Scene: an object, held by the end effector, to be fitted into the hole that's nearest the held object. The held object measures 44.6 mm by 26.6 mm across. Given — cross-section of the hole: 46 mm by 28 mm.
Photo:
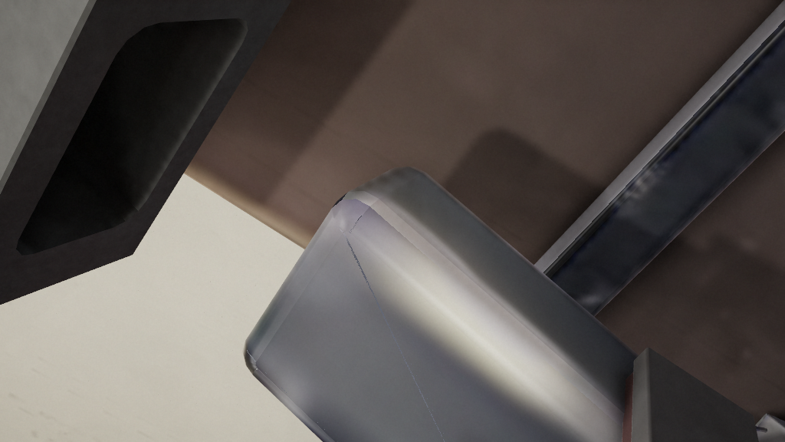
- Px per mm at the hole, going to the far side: 2.9
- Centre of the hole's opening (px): [133, 138]
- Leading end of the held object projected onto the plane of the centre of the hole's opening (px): [217, 154]
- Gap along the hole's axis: 2.70 cm
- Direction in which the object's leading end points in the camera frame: [-0.74, -0.65, 0.17]
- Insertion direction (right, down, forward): [-0.70, -0.69, 0.18]
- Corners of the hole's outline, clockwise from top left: [132, 24], [258, 16], [134, 220], [6, 263]
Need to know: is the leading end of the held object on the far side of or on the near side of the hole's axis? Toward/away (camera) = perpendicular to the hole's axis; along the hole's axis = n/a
Far side
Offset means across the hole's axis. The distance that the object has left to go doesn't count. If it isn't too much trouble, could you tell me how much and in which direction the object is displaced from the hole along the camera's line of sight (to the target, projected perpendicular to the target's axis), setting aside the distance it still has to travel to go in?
28.5 mm away from the camera
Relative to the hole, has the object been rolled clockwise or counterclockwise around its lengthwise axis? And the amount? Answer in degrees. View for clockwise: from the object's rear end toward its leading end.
3 degrees counterclockwise
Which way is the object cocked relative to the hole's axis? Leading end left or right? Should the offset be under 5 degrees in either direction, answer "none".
none
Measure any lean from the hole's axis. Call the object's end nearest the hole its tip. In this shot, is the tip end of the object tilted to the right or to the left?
It's tilted to the left.
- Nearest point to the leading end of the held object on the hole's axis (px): [251, 261]
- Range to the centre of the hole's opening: 14.3 cm
